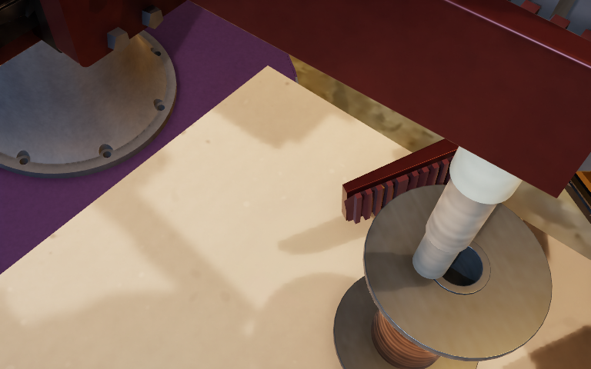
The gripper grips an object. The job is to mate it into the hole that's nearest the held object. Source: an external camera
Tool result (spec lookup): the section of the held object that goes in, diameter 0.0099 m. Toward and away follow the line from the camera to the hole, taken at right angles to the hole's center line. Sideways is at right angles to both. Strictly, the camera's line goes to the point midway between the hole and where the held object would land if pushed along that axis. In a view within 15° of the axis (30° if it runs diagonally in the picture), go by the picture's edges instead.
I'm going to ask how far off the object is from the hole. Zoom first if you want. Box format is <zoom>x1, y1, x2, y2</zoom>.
<zoom>310, 160, 510, 360</zoom>
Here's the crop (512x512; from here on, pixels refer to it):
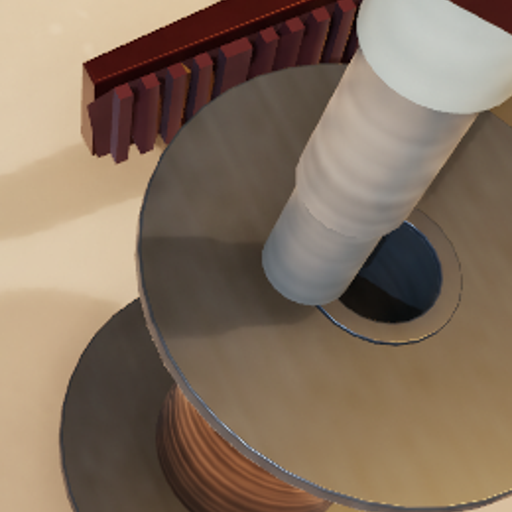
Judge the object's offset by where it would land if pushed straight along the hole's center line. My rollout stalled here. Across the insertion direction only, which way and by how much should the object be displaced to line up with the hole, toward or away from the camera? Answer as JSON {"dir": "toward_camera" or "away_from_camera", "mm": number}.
{"dir": "away_from_camera", "mm": 7.6}
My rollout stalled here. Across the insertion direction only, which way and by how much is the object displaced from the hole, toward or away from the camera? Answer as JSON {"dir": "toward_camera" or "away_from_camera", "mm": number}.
{"dir": "toward_camera", "mm": 7.6}
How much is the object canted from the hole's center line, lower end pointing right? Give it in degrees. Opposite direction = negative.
0.7
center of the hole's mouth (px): [380, 265]
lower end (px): [304, 267]
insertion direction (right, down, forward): [-0.09, 0.54, 0.84]
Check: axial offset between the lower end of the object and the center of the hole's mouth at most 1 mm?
no
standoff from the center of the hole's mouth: 2.9 mm
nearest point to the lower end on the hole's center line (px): [389, 254]
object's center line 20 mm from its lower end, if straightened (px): [359, 181]
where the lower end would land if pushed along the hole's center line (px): [297, 279]
